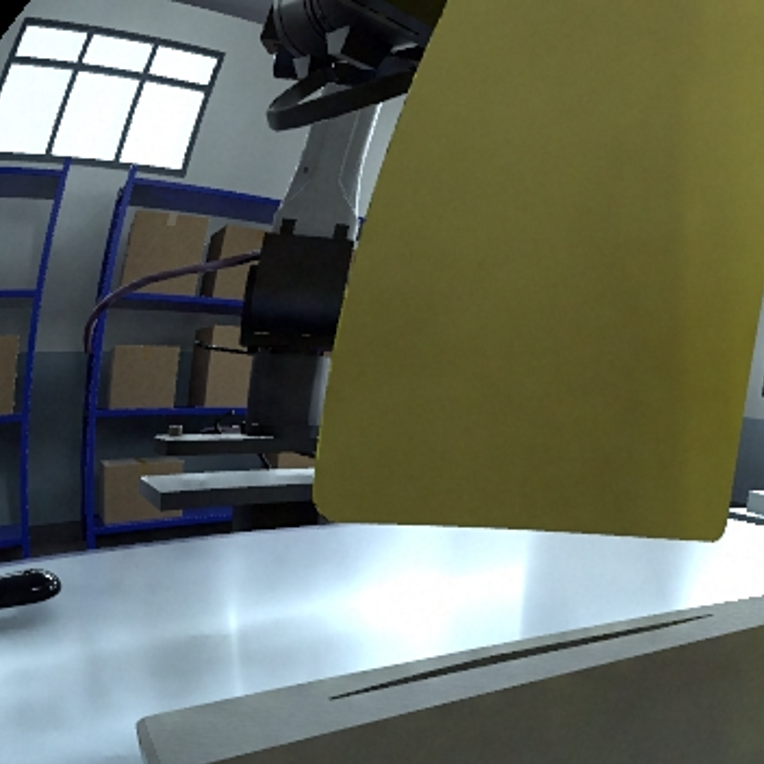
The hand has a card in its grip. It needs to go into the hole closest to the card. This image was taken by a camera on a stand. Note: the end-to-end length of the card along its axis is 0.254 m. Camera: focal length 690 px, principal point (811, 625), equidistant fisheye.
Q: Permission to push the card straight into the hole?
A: No. Swing the card's rear end 6.0° towards the camera, pivoting on its leading end. Move the card 1 mm right and 4 mm away from the camera. Then guide it straight in.
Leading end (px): (564, 532)
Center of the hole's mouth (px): (559, 645)
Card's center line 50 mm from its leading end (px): (627, 195)
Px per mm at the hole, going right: 6.5
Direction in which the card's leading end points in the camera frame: [-0.15, 0.98, 0.14]
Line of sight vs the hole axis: 71.4°
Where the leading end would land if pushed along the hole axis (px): (554, 654)
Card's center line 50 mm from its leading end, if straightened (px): (624, 181)
